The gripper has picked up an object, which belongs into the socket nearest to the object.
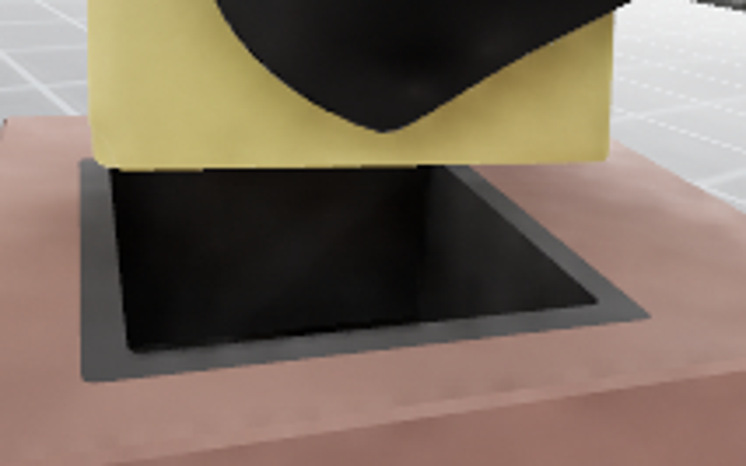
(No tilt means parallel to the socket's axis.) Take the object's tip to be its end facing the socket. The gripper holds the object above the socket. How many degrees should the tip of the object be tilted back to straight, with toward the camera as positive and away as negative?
-11.2°
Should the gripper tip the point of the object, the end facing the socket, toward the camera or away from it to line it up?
Away from it
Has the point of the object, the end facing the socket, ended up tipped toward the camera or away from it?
Toward the camera
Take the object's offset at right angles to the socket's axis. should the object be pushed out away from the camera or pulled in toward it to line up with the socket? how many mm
pushed out away from the camera, 1.6 mm
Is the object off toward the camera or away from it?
toward
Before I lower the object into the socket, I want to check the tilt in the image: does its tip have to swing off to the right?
No
